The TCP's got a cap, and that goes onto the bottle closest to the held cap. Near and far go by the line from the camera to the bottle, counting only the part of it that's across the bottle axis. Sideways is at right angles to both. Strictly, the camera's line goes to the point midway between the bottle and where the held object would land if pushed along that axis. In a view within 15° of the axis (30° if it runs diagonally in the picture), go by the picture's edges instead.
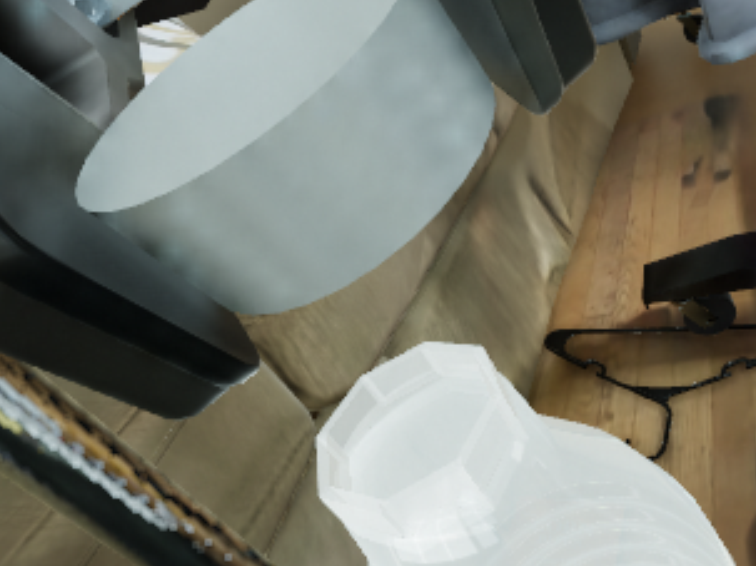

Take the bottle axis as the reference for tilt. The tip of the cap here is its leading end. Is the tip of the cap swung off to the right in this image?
Yes.
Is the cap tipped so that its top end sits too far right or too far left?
left
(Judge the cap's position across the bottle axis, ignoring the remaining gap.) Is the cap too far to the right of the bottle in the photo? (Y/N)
Y
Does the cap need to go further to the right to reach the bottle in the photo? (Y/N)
N
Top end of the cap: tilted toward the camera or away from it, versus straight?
Toward
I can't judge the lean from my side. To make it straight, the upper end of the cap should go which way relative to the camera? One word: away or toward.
away
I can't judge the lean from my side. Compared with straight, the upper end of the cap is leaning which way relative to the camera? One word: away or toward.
toward
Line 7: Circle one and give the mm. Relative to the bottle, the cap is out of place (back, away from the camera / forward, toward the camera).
Forward, toward the camera, 7 mm
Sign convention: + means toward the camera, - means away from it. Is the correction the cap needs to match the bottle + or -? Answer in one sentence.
The correction is -.
